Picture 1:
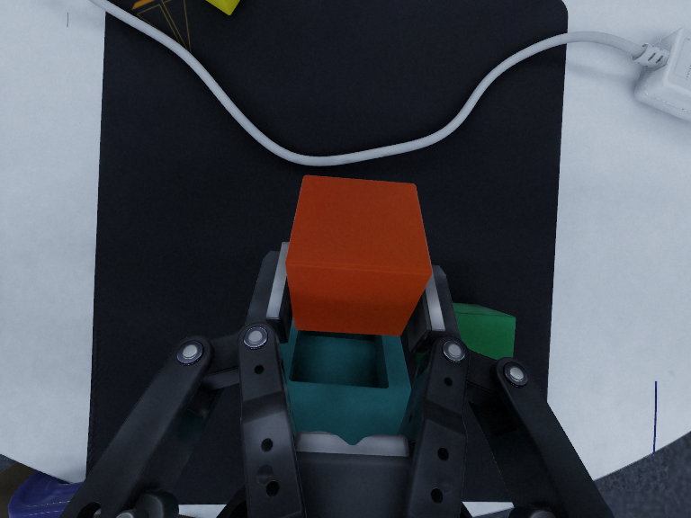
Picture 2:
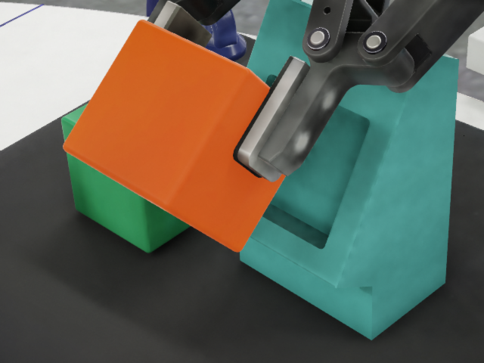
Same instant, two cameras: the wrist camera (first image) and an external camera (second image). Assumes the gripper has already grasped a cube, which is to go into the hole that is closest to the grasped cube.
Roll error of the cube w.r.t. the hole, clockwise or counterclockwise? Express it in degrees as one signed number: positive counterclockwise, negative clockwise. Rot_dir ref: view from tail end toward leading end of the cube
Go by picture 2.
0
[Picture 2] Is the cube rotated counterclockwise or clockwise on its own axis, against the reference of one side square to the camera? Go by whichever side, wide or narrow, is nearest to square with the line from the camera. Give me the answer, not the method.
counterclockwise
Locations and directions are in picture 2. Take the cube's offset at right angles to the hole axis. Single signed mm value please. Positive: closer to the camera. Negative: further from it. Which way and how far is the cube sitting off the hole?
-1.2
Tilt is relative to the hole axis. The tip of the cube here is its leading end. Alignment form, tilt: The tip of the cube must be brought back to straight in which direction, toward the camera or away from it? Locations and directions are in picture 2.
The tip must be brought back 9° toward the camera.
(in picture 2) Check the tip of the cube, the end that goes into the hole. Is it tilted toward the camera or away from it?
Away from it
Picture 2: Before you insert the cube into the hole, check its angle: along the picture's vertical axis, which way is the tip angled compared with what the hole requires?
Down
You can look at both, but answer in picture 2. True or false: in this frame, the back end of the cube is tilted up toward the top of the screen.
True
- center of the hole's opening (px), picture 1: (340, 345)
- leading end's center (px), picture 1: (349, 288)
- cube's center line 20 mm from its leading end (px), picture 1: (353, 265)
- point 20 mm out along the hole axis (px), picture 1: (344, 319)
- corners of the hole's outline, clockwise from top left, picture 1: (301, 311), (379, 318), (389, 389), (288, 380)
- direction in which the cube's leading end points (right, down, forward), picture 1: [-0.07, 0.63, 0.77]
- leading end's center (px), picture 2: (225, 162)
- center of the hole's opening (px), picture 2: (295, 160)
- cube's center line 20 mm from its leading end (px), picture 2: (197, 142)
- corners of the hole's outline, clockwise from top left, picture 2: (269, 72), (371, 120), (323, 251), (226, 196)
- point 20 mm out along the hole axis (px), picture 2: (261, 157)
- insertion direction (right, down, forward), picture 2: [0.64, 0.03, 0.77]
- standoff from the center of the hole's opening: 38.1 mm
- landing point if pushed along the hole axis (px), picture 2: (292, 167)
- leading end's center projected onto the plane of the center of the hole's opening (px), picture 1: (340, 341)
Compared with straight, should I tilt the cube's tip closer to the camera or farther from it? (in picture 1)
Closer to the camera.
